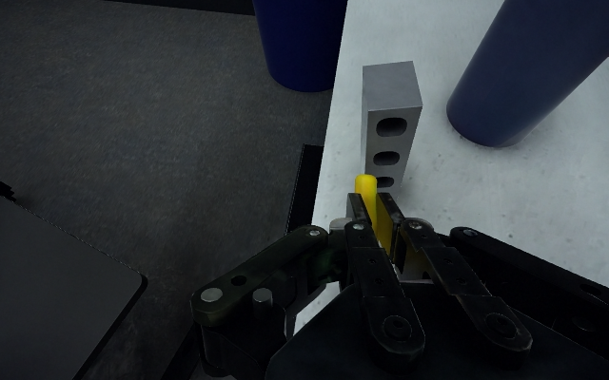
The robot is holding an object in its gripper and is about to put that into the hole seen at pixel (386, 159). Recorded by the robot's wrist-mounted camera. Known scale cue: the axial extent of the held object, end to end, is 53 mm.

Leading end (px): [365, 176]
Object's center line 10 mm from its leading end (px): [365, 192]
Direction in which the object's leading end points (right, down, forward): [0.06, -0.96, 0.27]
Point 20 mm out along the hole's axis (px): [390, 189]
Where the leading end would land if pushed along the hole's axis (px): [365, 167]
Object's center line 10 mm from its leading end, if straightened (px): [367, 191]
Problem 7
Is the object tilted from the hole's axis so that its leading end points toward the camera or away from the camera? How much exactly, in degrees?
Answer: 12 deg toward
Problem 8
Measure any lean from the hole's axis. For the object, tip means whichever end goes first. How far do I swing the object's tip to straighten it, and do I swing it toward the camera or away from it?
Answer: 12°, away from the camera
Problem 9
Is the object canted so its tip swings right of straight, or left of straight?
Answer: Right
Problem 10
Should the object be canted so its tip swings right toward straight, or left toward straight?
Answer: Left
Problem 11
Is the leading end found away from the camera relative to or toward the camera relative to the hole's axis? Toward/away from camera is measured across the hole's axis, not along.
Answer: Away
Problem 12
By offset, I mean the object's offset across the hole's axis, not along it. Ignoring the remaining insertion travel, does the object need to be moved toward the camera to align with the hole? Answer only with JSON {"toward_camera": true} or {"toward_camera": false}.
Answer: {"toward_camera": true}
